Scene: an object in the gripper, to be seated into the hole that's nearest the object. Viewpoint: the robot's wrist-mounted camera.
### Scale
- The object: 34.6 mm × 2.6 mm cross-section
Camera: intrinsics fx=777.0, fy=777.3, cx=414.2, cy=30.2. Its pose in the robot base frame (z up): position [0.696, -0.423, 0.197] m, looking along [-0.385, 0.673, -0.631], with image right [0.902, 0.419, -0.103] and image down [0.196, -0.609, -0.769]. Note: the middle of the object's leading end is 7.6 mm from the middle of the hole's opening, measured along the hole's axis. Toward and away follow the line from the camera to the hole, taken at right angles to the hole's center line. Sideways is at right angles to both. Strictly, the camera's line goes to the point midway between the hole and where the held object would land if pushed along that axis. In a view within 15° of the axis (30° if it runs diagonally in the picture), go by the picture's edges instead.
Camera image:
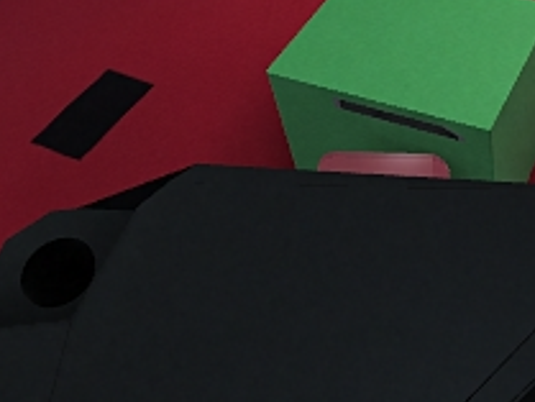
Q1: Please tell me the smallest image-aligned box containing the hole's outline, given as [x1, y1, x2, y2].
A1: [338, 99, 455, 139]
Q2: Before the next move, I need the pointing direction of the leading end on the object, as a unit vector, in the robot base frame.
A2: [-0.43, 0.90, 0.07]
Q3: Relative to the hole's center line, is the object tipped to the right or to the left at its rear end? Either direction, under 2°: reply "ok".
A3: Right
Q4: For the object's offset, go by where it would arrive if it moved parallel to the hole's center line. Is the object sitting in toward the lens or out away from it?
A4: out
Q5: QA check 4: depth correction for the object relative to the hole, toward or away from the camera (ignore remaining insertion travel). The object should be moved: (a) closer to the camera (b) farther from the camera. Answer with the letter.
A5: a
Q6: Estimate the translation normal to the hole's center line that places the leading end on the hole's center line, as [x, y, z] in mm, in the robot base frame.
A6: [0.9, 0.0, 6.9]
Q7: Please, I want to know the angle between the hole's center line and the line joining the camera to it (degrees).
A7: 54
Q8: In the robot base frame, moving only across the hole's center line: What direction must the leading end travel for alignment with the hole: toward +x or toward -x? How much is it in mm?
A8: 0.9 mm +x
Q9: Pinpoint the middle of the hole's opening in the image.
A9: [396, 119]
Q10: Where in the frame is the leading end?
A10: [384, 155]
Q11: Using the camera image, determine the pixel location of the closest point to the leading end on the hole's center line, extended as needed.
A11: [384, 139]
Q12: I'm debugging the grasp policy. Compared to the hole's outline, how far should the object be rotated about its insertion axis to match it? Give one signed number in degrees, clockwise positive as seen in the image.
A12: -11°
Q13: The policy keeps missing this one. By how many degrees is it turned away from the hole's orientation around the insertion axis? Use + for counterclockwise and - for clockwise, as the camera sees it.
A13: -11°
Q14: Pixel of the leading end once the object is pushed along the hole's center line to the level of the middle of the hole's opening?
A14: [396, 135]
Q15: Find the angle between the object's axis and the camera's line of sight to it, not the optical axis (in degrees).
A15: 53
